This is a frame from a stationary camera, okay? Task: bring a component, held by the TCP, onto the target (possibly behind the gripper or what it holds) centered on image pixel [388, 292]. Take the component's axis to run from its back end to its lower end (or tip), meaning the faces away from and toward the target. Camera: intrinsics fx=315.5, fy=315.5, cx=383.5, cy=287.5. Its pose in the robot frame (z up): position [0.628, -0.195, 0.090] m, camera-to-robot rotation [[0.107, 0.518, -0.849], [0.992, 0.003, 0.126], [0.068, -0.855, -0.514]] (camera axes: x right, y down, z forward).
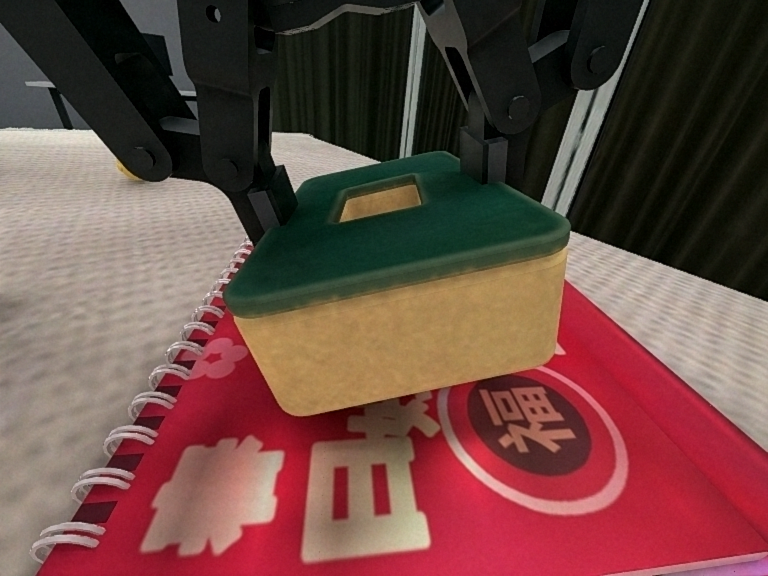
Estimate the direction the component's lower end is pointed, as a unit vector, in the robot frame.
[0.03, 0.25, -0.97]

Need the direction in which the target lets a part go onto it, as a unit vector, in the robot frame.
[0.00, 0.00, -1.00]

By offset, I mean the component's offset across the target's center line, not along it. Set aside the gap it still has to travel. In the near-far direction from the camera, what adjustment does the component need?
Move it farther from the camera.

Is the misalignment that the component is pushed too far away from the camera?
No

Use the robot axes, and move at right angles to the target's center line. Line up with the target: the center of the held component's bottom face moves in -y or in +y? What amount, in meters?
+y, 0.0008 m

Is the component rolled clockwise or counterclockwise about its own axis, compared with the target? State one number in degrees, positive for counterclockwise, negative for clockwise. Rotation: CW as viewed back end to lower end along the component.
-2

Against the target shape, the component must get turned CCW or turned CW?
CCW

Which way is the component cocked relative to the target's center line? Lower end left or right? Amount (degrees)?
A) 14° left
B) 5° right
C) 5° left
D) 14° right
D

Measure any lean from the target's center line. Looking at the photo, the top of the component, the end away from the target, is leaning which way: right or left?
left
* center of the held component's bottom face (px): [395, 278]
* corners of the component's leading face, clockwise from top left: [323, 240], [448, 214], [573, 370], [273, 424]
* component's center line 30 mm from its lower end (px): [381, 200]
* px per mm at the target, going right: 2.2
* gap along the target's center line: 0.0190 m
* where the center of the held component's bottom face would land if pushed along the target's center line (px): [391, 318]
